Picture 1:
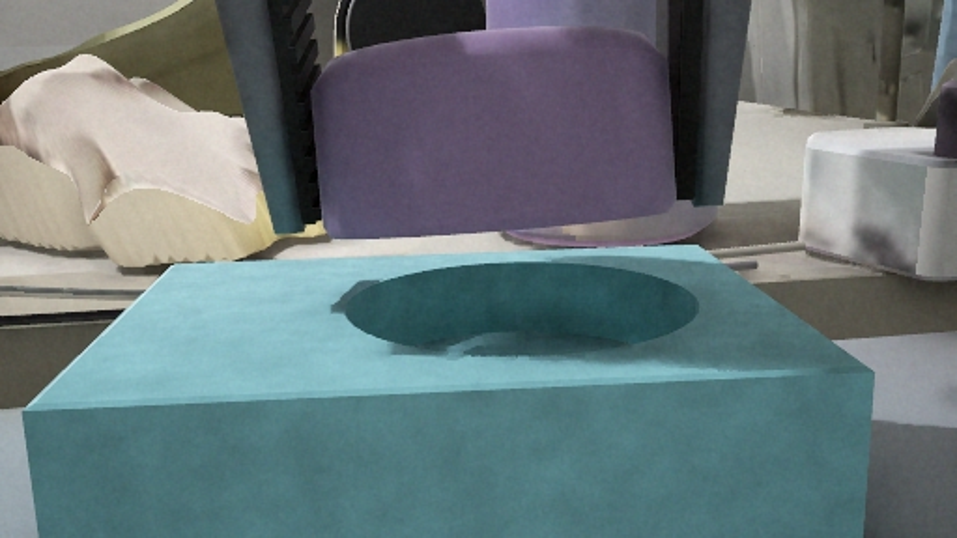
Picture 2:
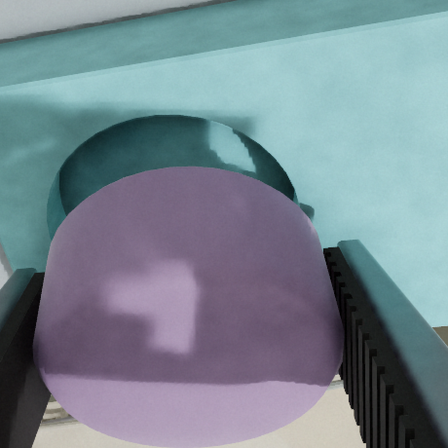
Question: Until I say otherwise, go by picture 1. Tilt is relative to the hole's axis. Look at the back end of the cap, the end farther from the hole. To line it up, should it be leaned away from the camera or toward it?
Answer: Toward it
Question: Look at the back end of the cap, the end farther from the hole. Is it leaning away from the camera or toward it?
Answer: Away
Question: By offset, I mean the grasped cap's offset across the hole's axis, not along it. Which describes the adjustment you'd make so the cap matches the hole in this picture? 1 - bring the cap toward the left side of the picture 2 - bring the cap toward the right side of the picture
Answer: 2
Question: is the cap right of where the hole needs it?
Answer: no
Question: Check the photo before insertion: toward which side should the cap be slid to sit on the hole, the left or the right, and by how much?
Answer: The right, 3.2 mm
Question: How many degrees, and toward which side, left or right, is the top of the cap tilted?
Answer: 4 degrees, left
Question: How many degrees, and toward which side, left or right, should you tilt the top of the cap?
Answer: 4 degrees, right
